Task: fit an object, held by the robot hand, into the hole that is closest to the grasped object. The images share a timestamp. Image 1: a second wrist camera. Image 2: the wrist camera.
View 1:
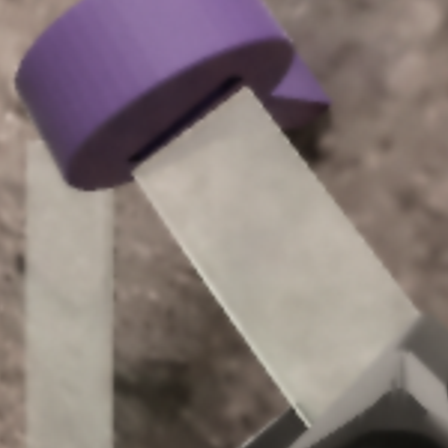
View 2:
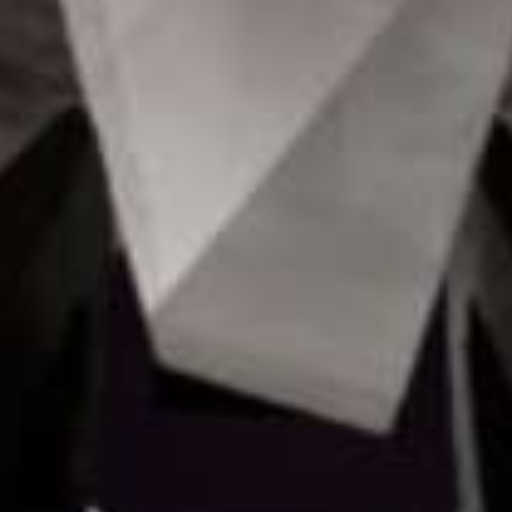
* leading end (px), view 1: [191, 131]
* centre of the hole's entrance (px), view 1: [183, 120]
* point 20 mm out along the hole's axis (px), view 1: [236, 206]
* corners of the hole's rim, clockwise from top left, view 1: [123, 162], [230, 75], [245, 76], [140, 161]
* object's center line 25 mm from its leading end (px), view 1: [264, 234]
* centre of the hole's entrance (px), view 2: [277, 389]
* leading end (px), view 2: [278, 382]
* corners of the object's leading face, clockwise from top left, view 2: [171, 327], [401, 398], [388, 436], [157, 363]
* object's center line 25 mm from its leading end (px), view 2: [278, 324]
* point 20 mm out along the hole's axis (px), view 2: [289, 346]
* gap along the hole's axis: 2.5 mm
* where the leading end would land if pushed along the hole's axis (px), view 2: [277, 387]
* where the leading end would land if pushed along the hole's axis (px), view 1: [184, 120]
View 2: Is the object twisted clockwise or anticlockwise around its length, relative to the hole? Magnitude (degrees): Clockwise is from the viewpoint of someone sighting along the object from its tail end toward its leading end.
17° clockwise
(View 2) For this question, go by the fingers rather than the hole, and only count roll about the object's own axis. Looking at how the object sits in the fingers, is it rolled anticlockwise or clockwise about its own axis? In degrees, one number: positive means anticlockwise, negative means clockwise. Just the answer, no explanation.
-18
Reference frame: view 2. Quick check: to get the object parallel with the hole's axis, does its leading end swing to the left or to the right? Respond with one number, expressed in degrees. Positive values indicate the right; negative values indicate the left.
-3
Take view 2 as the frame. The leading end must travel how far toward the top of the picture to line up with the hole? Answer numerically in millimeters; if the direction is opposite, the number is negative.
-0.2
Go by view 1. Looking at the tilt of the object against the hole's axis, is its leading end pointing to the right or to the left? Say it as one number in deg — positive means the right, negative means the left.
-3
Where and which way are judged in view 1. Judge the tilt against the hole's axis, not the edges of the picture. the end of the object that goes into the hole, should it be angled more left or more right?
right
